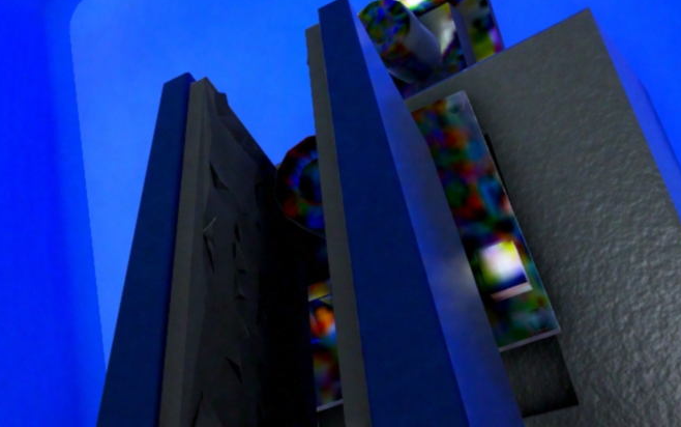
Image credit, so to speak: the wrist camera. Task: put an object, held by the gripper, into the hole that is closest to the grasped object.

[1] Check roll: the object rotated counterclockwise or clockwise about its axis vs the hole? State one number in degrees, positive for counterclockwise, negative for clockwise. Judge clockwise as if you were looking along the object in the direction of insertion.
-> 3.5

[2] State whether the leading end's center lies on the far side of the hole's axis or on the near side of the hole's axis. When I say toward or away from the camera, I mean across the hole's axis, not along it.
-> far side

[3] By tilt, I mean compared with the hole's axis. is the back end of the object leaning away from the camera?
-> no

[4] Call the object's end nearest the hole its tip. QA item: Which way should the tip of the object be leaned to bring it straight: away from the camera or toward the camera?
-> The tip should be leaned 8.8° toward the camera.

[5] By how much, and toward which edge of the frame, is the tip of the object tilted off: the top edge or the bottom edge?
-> 8.7° toward the bottom edge

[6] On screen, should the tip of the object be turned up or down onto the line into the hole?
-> up

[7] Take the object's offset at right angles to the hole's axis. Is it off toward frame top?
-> Yes

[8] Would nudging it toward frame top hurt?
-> Yes
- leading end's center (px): (389, 252)
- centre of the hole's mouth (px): (404, 302)
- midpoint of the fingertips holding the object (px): (302, 122)
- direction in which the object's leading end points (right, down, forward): [0.42, 0.34, 0.84]
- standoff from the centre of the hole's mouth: 0.005 m
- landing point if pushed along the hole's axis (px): (406, 256)
